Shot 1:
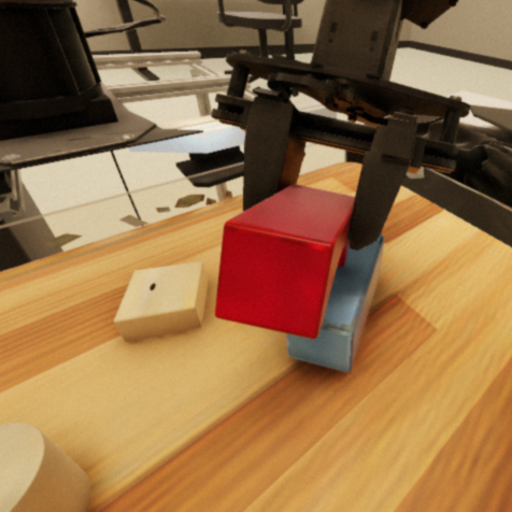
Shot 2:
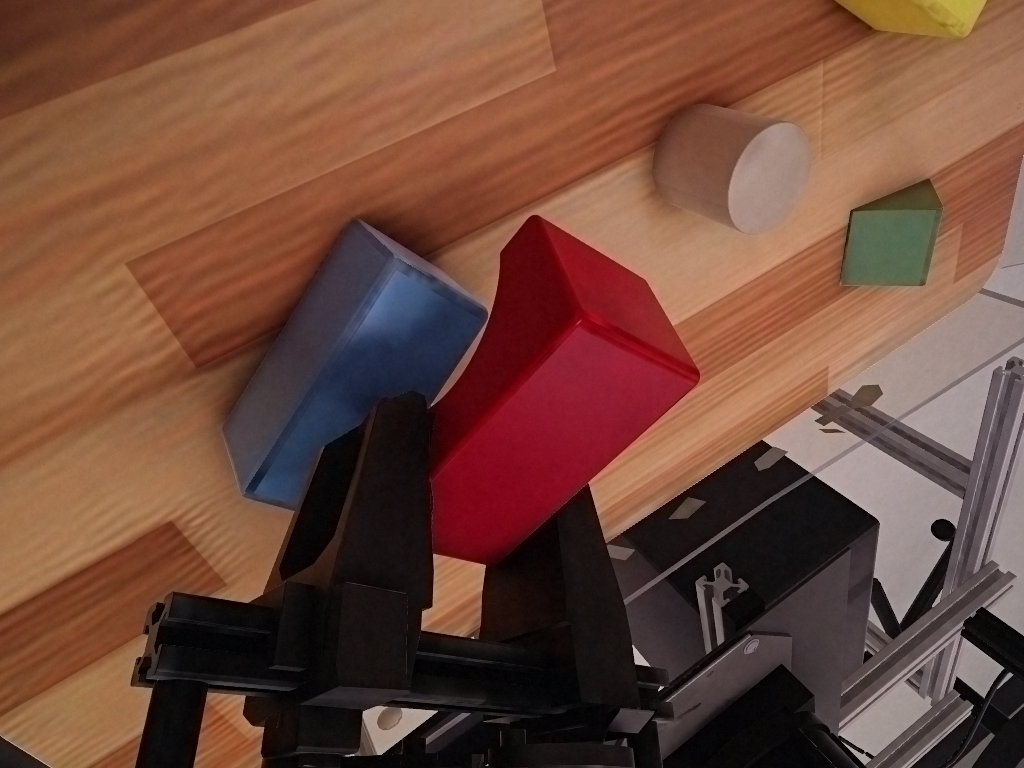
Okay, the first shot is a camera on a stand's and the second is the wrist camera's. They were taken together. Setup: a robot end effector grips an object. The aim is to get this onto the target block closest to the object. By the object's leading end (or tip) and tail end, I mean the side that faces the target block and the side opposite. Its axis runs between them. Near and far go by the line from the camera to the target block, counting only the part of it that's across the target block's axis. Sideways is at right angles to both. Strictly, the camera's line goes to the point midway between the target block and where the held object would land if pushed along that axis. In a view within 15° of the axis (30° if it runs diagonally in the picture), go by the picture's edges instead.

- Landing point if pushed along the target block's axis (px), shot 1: [297, 305]
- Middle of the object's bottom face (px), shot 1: [296, 282]
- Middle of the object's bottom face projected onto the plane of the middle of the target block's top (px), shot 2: [468, 328]
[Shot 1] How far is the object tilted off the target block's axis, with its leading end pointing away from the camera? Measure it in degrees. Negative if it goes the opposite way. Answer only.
-18
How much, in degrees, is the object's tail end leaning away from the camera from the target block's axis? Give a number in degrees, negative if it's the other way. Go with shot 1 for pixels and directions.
18
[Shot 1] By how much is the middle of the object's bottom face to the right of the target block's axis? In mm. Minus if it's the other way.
-18.2
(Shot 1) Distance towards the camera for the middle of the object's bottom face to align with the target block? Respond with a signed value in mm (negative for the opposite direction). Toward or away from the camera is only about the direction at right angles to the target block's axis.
-19.2
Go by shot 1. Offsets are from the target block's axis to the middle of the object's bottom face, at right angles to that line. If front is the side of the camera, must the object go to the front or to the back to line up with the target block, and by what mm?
To the back, 19.2 mm.
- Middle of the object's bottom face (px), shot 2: [495, 352]
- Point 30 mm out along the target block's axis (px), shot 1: [343, 212]
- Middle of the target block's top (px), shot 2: [371, 405]
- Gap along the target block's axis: 12.5 mm
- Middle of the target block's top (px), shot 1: [341, 267]
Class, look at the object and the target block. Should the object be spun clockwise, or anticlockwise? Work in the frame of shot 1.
clockwise
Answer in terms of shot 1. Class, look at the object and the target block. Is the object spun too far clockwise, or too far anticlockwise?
anticlockwise
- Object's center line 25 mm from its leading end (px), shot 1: [306, 218]
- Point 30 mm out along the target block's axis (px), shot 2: [425, 484]
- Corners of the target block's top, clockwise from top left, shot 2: [394, 256], [494, 316], [351, 529], [239, 500]
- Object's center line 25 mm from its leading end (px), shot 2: [523, 445]
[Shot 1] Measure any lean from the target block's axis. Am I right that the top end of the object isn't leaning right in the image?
No
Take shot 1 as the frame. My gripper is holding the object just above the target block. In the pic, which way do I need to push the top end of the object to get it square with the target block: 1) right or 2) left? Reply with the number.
2
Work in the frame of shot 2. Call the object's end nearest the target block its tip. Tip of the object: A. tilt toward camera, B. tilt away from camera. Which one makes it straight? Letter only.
B
